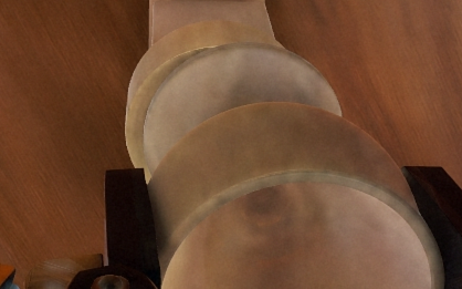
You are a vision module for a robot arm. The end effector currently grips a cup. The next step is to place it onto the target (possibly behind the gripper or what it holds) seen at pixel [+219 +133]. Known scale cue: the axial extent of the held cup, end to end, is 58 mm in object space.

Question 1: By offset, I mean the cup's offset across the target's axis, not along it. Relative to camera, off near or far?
Near
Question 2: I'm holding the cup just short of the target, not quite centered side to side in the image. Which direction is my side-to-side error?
Rightward.
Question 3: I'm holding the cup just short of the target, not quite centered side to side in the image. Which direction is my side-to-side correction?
Leftward.
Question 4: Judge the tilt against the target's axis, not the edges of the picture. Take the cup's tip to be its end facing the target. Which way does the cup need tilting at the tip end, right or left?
Right
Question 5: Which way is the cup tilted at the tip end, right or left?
Left
